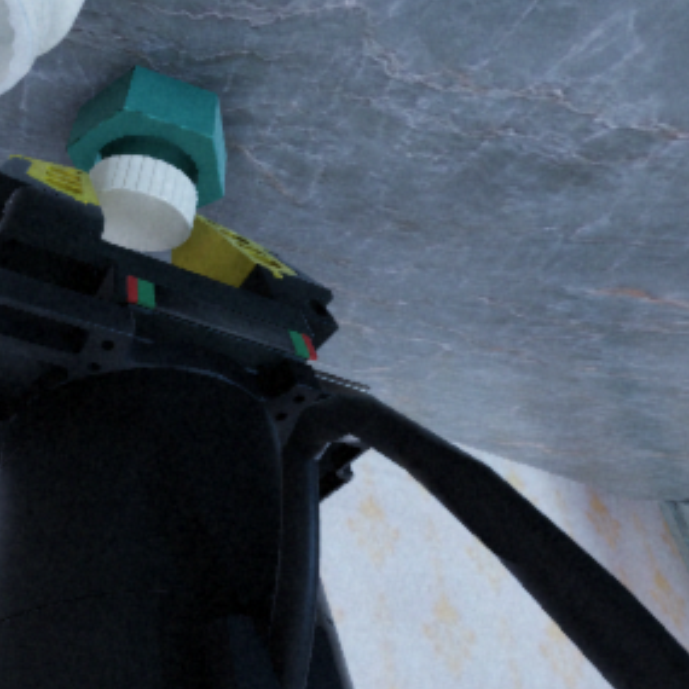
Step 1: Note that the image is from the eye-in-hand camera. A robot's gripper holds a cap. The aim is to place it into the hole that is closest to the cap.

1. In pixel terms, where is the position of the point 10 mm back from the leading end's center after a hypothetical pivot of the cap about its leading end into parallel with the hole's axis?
[138, 211]
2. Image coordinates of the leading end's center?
[142, 191]
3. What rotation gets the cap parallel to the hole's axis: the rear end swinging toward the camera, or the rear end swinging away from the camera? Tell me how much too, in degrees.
Toward, 5°
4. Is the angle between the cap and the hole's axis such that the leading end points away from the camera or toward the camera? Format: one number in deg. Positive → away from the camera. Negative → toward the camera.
-5
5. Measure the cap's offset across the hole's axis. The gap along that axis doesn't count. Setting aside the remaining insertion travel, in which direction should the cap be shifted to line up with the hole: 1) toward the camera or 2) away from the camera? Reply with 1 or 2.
2
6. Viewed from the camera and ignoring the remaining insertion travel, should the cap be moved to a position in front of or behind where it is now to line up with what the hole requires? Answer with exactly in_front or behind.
behind
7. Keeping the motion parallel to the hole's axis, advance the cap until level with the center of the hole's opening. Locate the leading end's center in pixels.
[148, 162]
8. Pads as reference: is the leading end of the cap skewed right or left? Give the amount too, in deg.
Right, 2°
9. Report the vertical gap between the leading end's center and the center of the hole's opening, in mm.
15.1 mm
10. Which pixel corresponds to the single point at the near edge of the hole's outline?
[154, 136]
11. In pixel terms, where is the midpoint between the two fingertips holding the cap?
[133, 205]
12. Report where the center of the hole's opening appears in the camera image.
[146, 174]
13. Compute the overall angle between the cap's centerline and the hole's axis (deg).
6°
